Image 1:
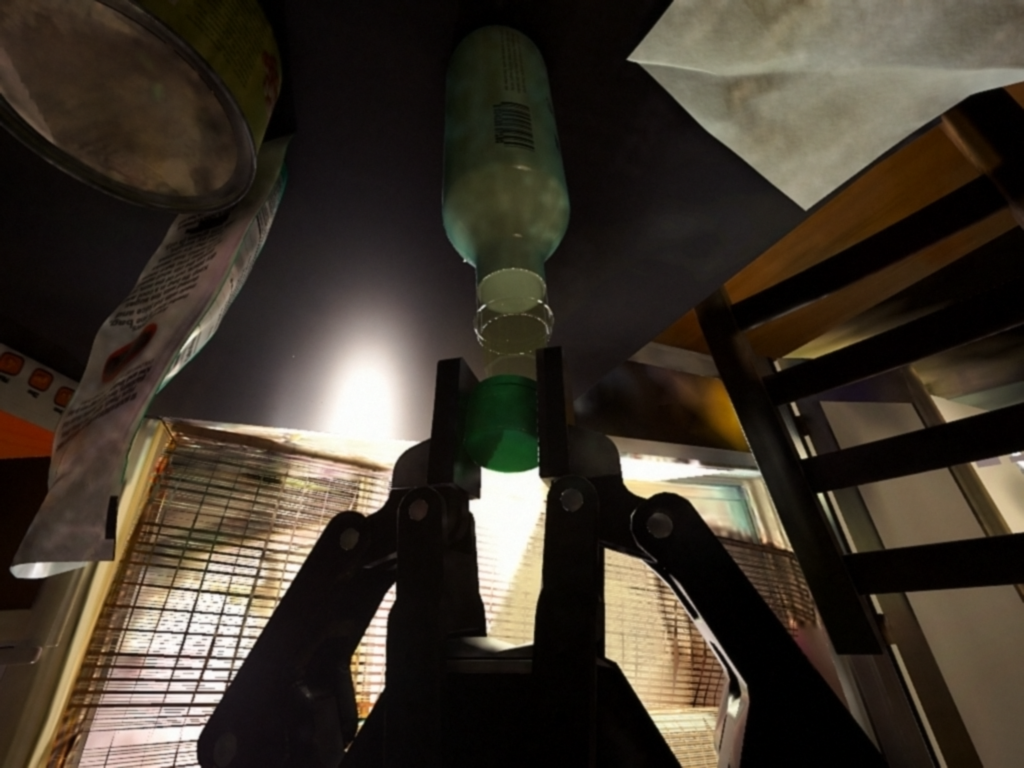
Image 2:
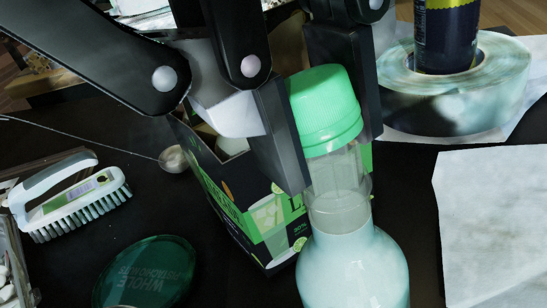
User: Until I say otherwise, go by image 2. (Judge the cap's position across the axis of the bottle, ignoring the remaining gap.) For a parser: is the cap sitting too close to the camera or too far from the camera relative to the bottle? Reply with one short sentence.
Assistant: It is too close to the camera.

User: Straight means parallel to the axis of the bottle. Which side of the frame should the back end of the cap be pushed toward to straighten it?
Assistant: Right

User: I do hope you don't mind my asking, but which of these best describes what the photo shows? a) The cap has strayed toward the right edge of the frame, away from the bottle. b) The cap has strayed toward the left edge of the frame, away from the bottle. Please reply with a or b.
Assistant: b

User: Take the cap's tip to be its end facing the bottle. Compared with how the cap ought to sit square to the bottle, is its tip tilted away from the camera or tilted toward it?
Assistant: Toward it

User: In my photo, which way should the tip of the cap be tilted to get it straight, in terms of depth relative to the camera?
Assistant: Away from the camera

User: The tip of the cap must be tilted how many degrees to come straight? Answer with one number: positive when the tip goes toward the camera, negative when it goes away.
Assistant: -10°
